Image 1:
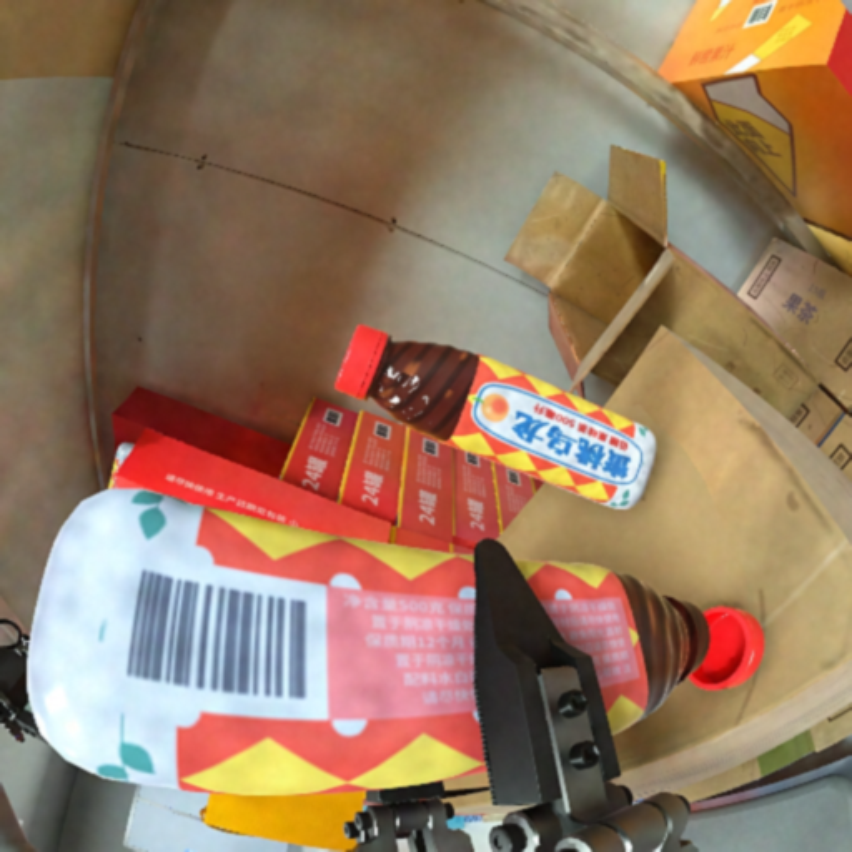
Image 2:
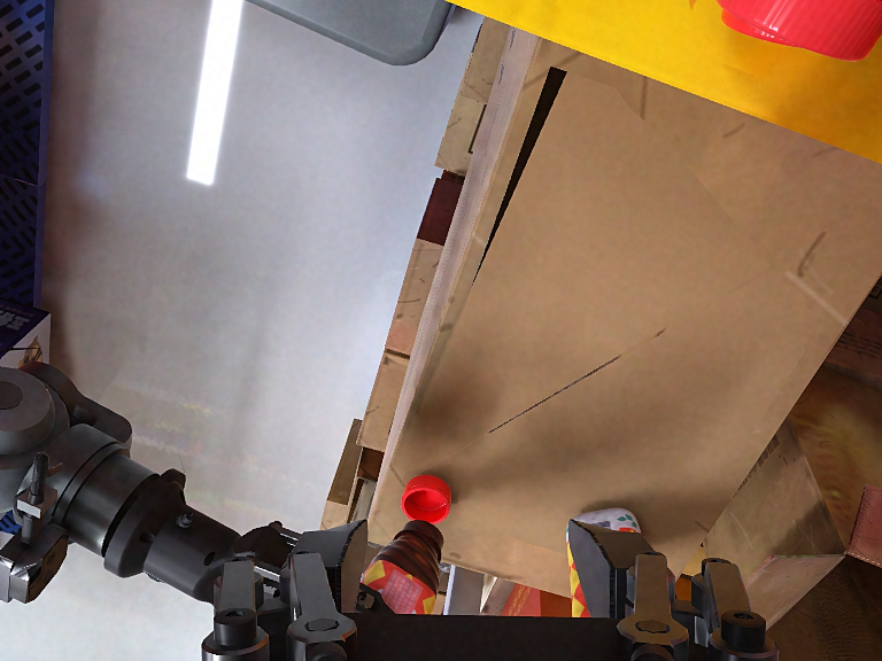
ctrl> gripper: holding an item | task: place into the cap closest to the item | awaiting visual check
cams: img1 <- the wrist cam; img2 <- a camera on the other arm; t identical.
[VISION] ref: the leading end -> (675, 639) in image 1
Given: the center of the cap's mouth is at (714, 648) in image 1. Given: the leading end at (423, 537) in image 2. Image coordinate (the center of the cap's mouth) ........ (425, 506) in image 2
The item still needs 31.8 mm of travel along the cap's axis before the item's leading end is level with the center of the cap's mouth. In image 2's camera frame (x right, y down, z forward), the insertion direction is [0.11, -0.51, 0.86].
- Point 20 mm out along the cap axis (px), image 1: (690, 647)
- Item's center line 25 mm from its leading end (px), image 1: (641, 646)
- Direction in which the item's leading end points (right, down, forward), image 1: [0.89, 0.22, 0.39]
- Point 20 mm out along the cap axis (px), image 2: (422, 524)
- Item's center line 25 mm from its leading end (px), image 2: (412, 559)
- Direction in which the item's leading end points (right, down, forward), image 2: [0.31, -0.44, 0.84]
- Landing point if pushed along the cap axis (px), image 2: (428, 508)
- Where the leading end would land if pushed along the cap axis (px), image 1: (714, 642)
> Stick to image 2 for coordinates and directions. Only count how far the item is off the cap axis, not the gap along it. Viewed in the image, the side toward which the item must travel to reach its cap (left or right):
Left
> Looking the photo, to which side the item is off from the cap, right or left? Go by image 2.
Right
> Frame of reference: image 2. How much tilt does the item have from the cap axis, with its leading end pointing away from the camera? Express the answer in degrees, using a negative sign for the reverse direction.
1
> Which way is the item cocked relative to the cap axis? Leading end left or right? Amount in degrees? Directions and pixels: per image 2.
Right, 12°
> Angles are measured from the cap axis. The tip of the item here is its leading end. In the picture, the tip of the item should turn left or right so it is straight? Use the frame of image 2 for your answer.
left
